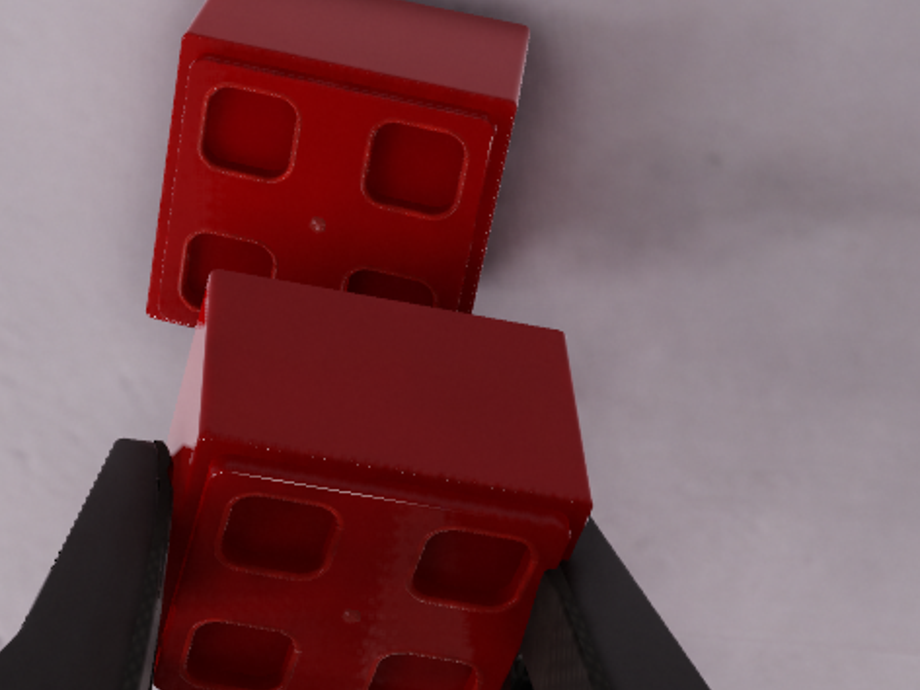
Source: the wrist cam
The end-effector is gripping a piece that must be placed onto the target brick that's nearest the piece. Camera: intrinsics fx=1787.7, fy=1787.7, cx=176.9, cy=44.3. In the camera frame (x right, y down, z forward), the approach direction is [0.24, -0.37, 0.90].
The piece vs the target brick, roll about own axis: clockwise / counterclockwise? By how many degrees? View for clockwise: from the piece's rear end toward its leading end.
Clockwise, 5°

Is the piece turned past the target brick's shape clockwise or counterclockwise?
clockwise

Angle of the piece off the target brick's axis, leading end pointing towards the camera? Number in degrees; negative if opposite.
10

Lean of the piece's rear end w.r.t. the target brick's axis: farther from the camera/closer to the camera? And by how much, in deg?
Farther, 10°

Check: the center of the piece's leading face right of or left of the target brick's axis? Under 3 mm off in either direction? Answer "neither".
Right

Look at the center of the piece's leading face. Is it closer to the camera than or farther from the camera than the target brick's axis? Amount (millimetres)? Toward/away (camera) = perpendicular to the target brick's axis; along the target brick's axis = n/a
Farther, 12.4 mm

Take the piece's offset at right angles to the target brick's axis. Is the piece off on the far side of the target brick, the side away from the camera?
Yes

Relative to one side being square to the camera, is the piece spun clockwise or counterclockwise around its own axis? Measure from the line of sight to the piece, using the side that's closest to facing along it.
Clockwise

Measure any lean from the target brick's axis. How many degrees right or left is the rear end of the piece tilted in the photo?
12° right.

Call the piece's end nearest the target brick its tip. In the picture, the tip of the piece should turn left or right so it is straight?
right

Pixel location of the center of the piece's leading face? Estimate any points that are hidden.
[348, 423]

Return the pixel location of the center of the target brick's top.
[317, 225]

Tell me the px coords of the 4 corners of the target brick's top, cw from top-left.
[188, 54], [500, 120], [442, 388], [153, 319]

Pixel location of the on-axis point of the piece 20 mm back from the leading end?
[351, 606]

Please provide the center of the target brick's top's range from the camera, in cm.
16.7 cm

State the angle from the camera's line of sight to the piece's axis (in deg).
46°

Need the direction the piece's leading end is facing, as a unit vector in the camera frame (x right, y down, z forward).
[0.06, -0.56, 0.82]

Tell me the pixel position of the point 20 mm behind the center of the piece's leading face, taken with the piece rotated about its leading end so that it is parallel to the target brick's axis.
[309, 563]

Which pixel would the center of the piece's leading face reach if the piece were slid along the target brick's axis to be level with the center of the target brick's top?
[365, 360]
